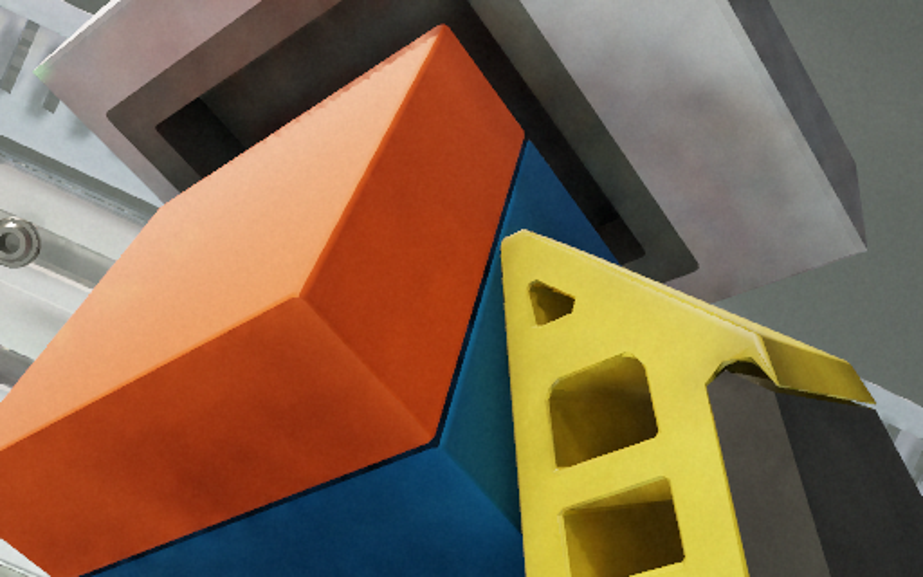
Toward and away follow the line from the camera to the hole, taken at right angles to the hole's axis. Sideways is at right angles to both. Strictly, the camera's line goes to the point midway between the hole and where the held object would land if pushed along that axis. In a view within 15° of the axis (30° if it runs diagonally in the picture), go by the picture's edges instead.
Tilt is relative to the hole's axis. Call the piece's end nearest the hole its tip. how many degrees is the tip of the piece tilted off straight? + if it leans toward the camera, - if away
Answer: -5°
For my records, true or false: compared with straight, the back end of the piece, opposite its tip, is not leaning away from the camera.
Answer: True
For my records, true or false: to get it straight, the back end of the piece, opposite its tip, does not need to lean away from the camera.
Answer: False
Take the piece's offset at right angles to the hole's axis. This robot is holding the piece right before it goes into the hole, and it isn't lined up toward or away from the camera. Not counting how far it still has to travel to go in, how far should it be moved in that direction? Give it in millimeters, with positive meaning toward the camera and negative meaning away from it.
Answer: +3 mm
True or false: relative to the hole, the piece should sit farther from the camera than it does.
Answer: False
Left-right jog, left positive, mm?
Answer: 7 mm
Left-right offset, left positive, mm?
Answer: -7 mm
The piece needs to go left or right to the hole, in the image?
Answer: Left
